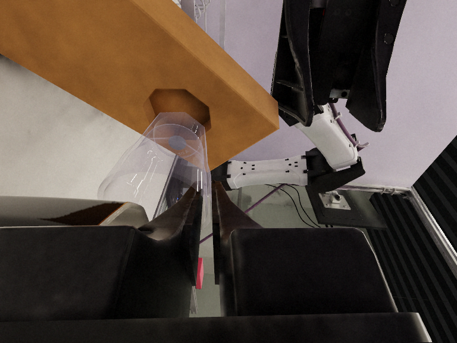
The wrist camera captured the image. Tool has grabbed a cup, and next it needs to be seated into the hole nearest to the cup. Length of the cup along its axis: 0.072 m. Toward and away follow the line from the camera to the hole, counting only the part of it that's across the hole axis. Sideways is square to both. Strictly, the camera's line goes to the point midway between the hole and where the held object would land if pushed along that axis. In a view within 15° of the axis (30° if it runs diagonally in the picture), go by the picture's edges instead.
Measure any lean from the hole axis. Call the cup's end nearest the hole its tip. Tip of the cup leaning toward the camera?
No
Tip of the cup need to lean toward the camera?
Yes
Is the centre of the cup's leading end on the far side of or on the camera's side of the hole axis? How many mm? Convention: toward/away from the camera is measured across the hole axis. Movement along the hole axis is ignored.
far side, 13.4 mm
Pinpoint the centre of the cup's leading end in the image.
[177, 137]
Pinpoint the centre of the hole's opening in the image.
[178, 117]
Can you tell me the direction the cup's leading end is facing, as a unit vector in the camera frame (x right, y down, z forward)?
[0.01, -0.68, 0.73]
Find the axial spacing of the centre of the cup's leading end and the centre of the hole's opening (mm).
7.3 mm
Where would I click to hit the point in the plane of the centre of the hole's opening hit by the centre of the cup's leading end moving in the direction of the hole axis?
[179, 130]
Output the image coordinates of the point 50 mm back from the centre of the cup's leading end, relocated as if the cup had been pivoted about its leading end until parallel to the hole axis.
[162, 191]
